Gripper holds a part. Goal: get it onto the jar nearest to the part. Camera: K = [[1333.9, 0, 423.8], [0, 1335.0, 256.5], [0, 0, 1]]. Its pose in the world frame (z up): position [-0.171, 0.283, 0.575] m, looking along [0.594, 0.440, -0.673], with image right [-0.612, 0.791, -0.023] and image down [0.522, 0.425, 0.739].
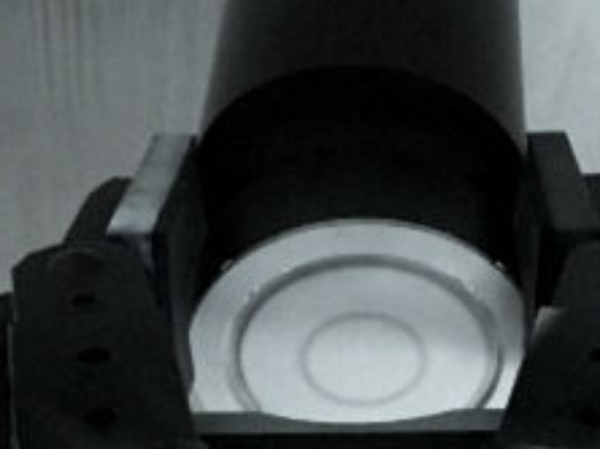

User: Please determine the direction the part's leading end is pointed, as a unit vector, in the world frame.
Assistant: [0.15, 0.04, -0.99]
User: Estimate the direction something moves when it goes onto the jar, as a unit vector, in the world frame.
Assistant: [0.00, 0.00, -1.00]
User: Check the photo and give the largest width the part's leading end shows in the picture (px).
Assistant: 331 px
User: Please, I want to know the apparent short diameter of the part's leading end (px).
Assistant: 252 px
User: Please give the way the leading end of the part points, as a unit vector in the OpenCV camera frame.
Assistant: [-0.04, -0.64, 0.77]
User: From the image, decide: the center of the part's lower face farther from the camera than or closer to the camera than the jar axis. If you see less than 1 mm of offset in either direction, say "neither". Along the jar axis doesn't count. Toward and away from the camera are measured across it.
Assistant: Farther
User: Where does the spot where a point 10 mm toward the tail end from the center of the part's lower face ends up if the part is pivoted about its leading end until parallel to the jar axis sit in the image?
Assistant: (358, 353)
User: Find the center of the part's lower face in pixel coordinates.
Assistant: (362, 288)
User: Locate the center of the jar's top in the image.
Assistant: (360, 198)
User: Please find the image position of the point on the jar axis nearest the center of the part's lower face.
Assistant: (357, 231)
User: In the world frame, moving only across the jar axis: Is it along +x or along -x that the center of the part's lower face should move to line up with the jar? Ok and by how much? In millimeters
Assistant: -x, 8.0 mm
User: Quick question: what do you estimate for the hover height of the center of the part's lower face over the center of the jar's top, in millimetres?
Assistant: 5.4 mm
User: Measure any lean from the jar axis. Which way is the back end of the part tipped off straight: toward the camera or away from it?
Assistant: The back end is tipped toward the camera.
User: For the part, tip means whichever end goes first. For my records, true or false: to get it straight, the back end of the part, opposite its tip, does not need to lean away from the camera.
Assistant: False
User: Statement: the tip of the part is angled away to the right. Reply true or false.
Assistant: false
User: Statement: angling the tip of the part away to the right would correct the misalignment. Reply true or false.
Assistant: true
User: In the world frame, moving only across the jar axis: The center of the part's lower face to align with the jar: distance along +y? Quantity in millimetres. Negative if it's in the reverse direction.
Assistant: -6.5
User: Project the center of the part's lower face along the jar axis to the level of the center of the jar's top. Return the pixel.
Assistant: (365, 256)
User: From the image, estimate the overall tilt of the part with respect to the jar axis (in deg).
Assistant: 9°
